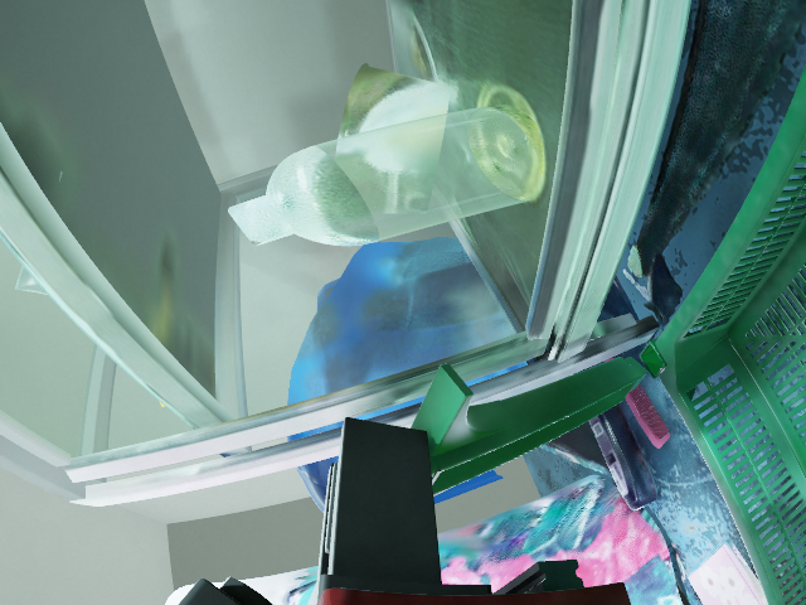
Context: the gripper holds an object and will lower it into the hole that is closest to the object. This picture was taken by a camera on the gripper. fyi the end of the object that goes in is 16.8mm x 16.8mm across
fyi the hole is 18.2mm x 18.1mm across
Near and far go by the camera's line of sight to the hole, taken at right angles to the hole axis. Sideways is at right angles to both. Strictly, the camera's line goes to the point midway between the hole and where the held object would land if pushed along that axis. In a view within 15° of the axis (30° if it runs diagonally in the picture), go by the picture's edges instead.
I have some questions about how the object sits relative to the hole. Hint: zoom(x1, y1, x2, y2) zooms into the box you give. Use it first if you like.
zoom(550, 310, 690, 450)
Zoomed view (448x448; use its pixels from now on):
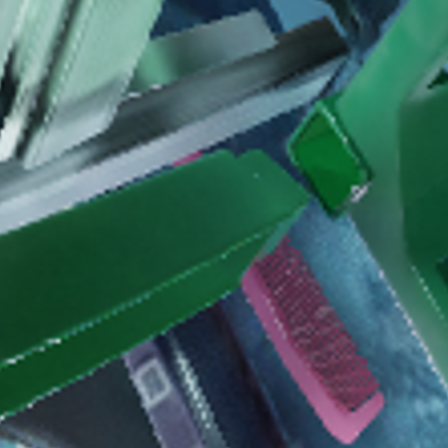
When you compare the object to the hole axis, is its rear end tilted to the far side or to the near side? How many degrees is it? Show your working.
If it were straight, the object would be seen about 57° from end-on
It's seen about 27° from end-on
Its rear end leans 57 - 27 = 30° to the near side, so its leading end points to the far side
=> Near side, 30°
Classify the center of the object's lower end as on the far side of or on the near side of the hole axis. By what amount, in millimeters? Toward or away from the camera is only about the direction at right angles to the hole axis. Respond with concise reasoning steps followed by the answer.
Leading end at x=265, y=199, hole at x=324, y=163
Gap along the axis ≈ 18.5 mm
Pushed straight in, it lands at x=328, y=169
Its miss has a component of 0.8 px to the near side
Scale that way ≈ 2.6 px/mm
Offset = 0.8 / 2.6 = 0.3 mm
=> Near side, 0.3 mm
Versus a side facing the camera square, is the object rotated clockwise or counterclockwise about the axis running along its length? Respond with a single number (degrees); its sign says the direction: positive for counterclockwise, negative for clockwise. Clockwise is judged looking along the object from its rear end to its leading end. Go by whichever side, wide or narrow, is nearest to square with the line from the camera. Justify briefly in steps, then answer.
Across its leading end, its midline runs from x=238, y=174 to x=293, y=225
Square to the camera, that would run from x=249, y=164 to x=281, y=235
So it's rolled about 25° counterclockwise
=> 25
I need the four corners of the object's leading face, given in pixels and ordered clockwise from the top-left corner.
x=259, y=144, x=315, y=195, x=271, y=254, x=217, y=203
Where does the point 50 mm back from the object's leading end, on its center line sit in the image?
x=155, y=254
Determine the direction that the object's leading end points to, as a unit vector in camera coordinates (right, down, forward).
[0.82, -0.07, 0.56]
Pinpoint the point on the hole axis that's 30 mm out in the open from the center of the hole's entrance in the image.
x=220, y=212
